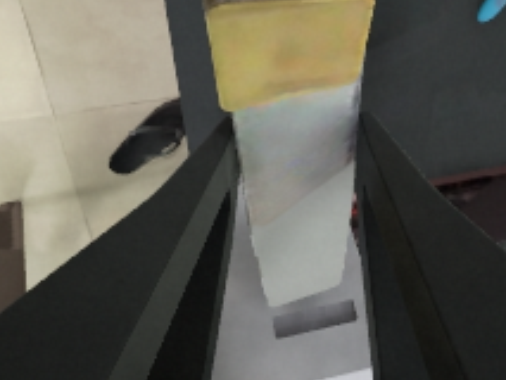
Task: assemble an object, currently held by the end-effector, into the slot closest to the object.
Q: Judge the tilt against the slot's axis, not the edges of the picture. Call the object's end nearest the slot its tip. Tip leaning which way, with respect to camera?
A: Away from the camera.
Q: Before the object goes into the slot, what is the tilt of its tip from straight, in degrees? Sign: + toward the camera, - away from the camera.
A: -14°
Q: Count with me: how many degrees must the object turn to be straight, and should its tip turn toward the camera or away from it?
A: 14 degrees, toward the camera.
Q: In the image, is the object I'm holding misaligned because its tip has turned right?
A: No
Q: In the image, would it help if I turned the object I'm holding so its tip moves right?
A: Yes
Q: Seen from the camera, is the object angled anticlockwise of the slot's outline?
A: Yes
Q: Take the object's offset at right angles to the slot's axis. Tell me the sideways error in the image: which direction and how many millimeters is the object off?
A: Left, 3.5 mm
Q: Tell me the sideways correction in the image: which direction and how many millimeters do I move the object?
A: Right, 3.5 mm
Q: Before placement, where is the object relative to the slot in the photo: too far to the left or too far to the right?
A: It's too far to the left.
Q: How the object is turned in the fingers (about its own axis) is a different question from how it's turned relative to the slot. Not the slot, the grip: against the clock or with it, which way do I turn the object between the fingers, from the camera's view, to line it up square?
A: with
